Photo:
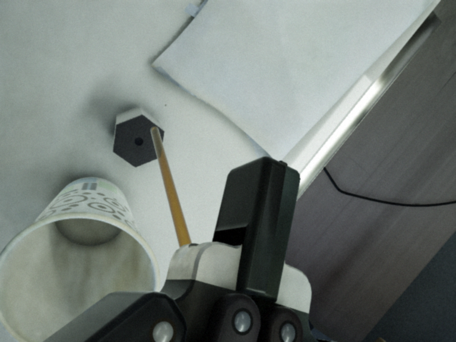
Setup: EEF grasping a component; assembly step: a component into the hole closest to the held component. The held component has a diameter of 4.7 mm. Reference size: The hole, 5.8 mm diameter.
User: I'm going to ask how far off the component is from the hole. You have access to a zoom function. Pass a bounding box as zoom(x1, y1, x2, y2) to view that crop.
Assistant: zoom(110, 70, 210, 170)
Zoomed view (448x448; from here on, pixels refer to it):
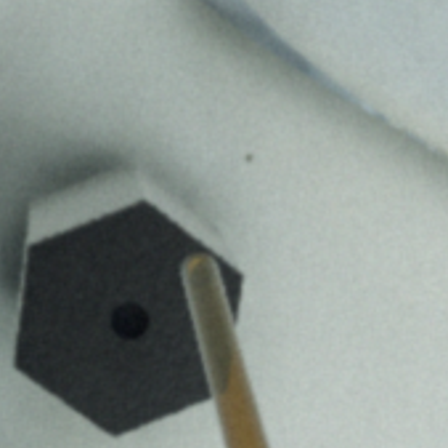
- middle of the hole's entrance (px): (129, 321)
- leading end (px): (198, 267)
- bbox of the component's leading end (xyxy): [180, 250, 216, 284]
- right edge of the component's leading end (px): (217, 266)
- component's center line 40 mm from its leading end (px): (234, 399)
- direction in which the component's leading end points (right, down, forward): [-0.26, -0.46, 0.85]
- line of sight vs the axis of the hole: 12.0 degrees

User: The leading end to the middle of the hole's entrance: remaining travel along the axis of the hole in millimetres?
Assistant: Unclear from nearly end-on: about 28 to 58 mm. A side view would settle it.
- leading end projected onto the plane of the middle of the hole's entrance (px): (179, 221)

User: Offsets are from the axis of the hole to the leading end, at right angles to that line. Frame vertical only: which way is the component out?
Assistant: Toward the top

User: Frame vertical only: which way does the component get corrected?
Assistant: Toward the bottom

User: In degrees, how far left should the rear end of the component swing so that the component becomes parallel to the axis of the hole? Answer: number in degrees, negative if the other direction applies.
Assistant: 1.0

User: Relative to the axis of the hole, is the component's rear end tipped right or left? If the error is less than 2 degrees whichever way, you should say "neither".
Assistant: neither

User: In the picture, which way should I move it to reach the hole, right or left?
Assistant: left

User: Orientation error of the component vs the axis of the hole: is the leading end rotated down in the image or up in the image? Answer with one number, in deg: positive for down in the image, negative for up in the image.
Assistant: -11.8
